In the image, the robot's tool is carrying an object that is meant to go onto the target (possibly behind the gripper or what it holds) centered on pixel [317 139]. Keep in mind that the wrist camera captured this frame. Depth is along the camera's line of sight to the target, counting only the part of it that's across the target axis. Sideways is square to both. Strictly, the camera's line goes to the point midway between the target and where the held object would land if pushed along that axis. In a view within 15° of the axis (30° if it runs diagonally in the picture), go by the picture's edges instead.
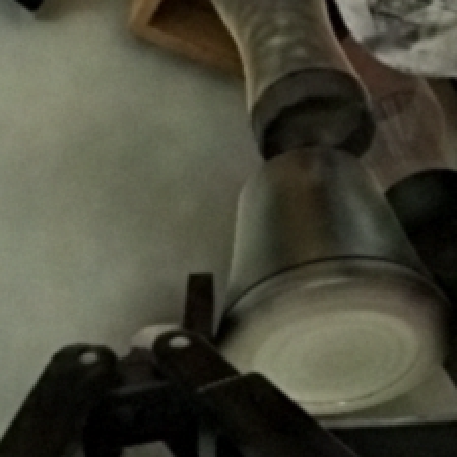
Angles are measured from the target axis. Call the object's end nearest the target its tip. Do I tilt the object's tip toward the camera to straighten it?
Yes.

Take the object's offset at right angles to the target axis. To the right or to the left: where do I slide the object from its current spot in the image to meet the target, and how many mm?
To the right, 8.8 mm

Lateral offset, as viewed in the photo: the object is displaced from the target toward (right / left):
Left

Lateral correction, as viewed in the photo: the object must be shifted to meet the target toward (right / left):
Right
